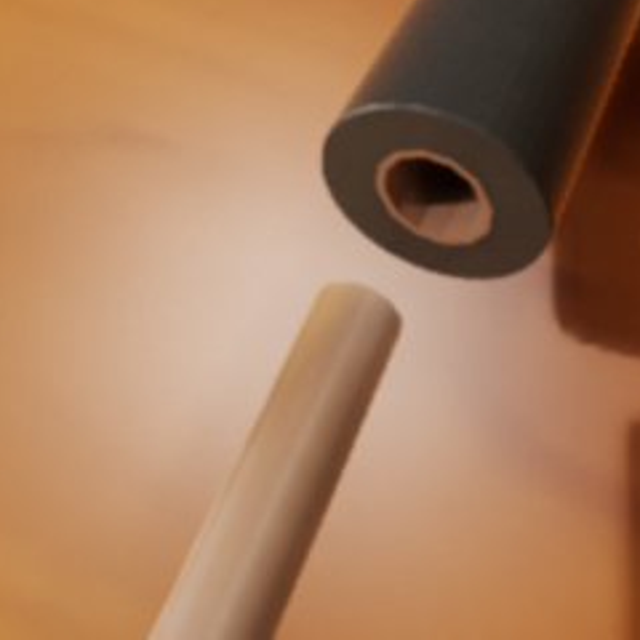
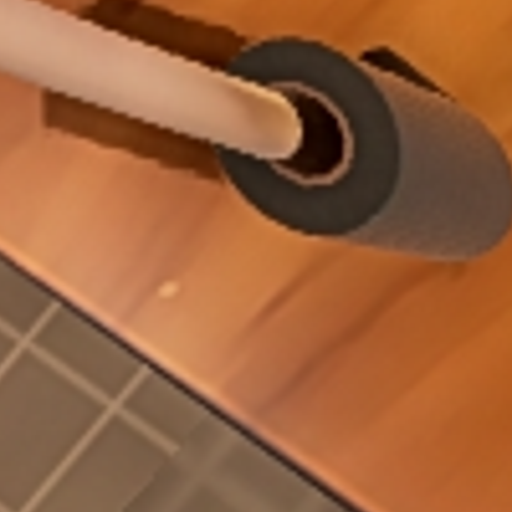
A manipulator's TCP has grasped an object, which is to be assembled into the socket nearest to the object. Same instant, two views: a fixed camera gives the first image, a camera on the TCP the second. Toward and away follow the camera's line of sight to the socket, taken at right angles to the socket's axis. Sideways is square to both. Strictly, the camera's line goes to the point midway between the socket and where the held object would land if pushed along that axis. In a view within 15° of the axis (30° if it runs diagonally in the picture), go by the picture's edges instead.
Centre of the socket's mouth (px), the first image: (433, 198)
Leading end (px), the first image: (361, 306)
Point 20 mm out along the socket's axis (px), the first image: (353, 356)
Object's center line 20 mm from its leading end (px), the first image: (267, 509)
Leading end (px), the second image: (268, 124)
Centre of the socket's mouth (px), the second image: (299, 132)
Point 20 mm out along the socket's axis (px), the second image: (240, 113)
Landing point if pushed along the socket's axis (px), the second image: (314, 138)
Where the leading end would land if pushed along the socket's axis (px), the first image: (425, 184)
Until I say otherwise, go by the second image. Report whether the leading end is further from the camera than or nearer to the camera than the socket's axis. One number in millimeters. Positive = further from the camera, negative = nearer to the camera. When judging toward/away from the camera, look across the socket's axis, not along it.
-2
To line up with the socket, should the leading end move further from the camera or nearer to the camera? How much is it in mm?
Further, 2 mm
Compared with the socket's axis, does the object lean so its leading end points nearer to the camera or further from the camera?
Nearer
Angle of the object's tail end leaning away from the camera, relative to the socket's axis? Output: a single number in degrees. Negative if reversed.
3.7
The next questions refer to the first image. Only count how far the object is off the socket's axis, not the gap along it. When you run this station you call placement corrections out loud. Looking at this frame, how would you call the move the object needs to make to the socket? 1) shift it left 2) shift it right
2
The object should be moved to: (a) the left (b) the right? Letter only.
b
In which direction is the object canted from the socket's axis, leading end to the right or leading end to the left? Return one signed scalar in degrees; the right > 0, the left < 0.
-2.5
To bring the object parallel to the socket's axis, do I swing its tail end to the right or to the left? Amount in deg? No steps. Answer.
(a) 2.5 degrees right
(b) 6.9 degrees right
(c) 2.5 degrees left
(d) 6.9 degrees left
c
